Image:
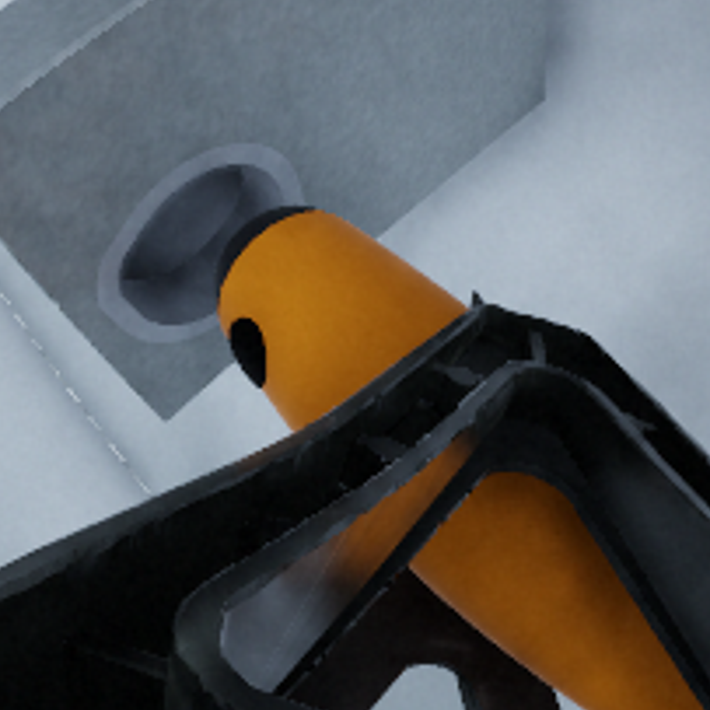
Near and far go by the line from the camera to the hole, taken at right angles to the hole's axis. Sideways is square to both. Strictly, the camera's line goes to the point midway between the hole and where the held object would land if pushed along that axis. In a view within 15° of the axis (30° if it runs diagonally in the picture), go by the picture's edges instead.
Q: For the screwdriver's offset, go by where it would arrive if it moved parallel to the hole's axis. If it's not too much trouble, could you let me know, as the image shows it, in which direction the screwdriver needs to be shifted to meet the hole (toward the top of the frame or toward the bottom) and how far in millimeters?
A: Toward the bottom of the frame, 4.6 mm
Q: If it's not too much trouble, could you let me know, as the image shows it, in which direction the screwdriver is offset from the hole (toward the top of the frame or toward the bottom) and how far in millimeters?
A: Toward the top of the frame, 4.6 mm
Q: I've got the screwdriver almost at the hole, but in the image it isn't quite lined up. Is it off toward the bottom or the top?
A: top
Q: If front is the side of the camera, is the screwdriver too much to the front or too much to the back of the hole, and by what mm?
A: Too much to the front, 3.7 mm.
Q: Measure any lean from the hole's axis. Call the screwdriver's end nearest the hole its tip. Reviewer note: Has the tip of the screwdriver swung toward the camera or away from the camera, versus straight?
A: The tip has swung 7.4° away from the camera.
